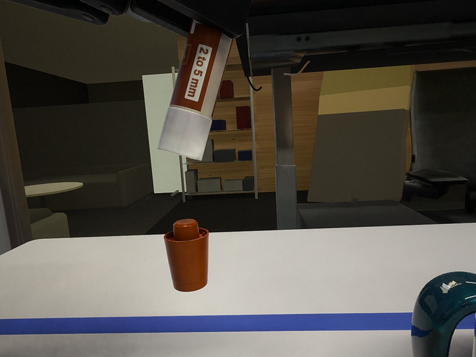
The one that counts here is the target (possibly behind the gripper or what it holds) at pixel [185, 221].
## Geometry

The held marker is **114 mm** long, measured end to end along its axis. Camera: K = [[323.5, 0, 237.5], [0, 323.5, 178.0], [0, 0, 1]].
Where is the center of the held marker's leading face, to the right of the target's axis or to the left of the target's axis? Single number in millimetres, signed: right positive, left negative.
0
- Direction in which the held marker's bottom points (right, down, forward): [-0.27, 0.96, 0.02]
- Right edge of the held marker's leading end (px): (201, 161)
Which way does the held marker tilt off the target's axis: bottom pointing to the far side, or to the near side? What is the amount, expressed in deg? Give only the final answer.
3° to the near side
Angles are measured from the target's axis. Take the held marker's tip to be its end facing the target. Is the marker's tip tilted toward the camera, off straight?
Yes.
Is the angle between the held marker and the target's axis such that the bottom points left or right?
Left
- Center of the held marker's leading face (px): (179, 155)
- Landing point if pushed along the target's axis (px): (185, 224)
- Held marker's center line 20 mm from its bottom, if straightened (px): (174, 103)
